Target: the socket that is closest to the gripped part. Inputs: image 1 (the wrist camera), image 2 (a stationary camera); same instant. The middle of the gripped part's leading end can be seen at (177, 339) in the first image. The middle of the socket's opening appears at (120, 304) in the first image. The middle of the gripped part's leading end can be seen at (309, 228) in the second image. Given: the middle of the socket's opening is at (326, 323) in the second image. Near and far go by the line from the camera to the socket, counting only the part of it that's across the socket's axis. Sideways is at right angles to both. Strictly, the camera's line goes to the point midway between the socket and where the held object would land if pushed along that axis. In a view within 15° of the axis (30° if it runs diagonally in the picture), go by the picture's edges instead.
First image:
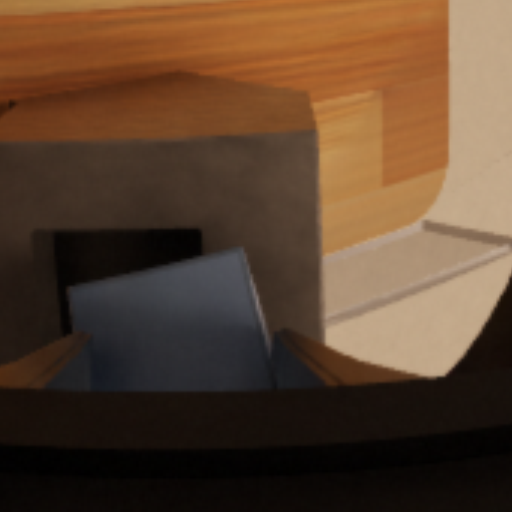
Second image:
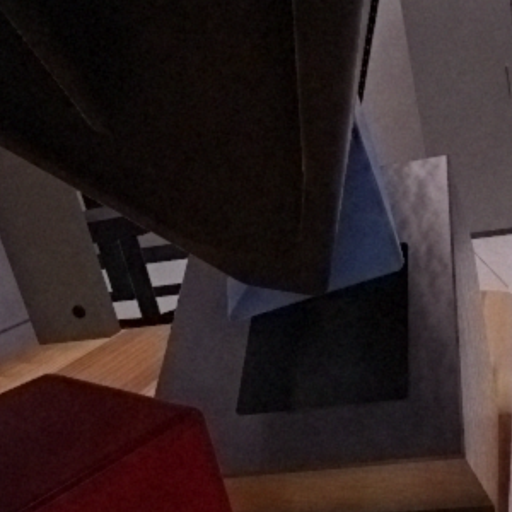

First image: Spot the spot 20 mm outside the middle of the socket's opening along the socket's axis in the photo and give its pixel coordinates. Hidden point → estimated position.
(103, 351)
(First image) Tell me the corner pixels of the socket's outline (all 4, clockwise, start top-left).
(30, 229), (201, 227), (209, 374), (44, 373)
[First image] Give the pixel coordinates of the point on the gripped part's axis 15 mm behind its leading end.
(174, 380)
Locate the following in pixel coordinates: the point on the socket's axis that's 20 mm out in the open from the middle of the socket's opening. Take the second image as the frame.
(278, 262)
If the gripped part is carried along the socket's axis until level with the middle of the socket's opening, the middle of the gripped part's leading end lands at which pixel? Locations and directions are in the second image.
(336, 269)
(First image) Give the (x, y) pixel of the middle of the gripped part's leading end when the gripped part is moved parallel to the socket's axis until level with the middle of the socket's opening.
(183, 308)
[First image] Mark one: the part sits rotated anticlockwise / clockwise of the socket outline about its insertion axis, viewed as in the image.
anticlockwise
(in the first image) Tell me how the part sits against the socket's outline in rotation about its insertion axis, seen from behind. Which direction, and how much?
Counterclockwise, 12 degrees
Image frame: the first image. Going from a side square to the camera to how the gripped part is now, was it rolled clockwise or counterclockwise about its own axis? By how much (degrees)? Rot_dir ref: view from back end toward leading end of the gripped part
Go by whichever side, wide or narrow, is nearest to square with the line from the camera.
Counterclockwise, 19 degrees
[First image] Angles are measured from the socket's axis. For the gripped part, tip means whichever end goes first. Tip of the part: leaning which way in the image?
Left
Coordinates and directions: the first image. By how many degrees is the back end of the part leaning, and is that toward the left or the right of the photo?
3°, toward the right.
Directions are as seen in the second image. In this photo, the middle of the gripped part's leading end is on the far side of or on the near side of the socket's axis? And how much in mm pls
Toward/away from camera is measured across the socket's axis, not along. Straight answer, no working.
Far side, 9 mm
